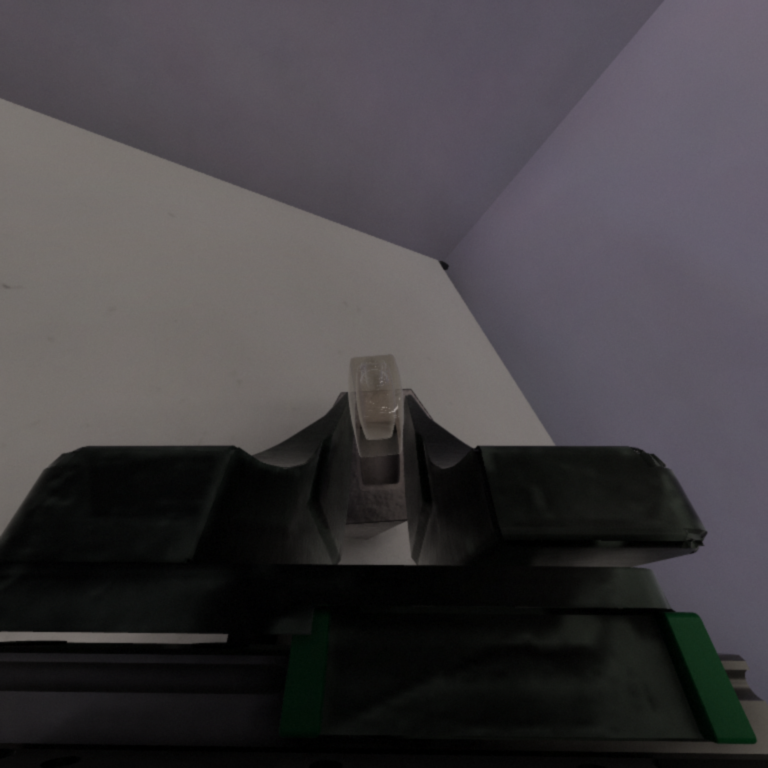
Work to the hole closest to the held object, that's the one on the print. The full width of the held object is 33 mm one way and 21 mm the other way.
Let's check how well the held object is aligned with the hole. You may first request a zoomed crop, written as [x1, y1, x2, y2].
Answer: [280, 340, 470, 530]
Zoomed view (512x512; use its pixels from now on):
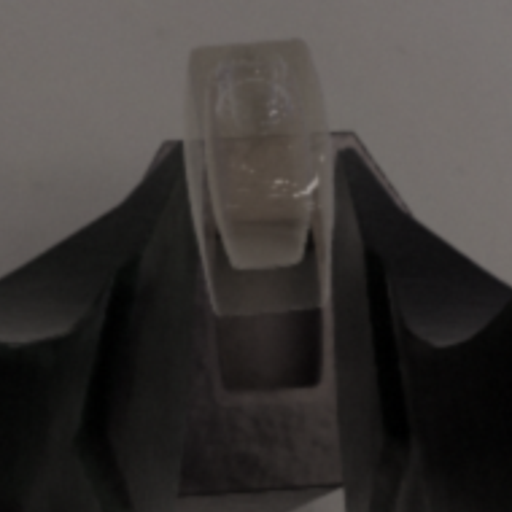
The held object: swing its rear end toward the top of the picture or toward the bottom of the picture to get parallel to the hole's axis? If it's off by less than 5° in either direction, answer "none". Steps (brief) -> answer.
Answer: Leading end at (263, 225)
30 mm back along its center line: (256, 135)
If it were straight, that would be at (261, 186)
The difference has a component of 53.1 px toward the top of the picture
At about 6.67 px/mm, that's 53.1 / 6.67 = 8.0 mm
Its rear end leans asin(8.0 / 30) = 15° that way, so its leading end points toward the bottom of the picture
=> down
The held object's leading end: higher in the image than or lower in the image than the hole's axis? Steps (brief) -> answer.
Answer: Leading end at (263, 225), hole at (267, 302)
Gap along the axis ≈ 29.0 mm
Pushed straight in, it lands at (264, 251)
Its miss has a component of 51.5 px toward the top of the picture
Scale that way ≈ 4.9 px/mm
Offset = 51.5 / 4.9 = 10.5 mm
=> higher
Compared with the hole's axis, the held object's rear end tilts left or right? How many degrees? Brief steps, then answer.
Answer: Leading end at (263, 225)
30 mm back along its center line: (256, 135)
If it were straight, that would be at (261, 186)
The difference has a component of 5.9 px left
At about 6.89 px/mm, that's 5.9 / 6.89 = 0.9 mm
Its rear end leans asin(0.9 / 30) = 2° that way, so its leading end points right
=> left, 2°
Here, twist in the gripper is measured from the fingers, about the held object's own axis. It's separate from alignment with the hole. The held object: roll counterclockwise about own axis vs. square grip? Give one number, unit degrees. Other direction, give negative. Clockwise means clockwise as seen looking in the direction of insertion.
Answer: 6
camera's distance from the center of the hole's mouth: 18.2 cm
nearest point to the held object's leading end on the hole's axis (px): (267, 285)
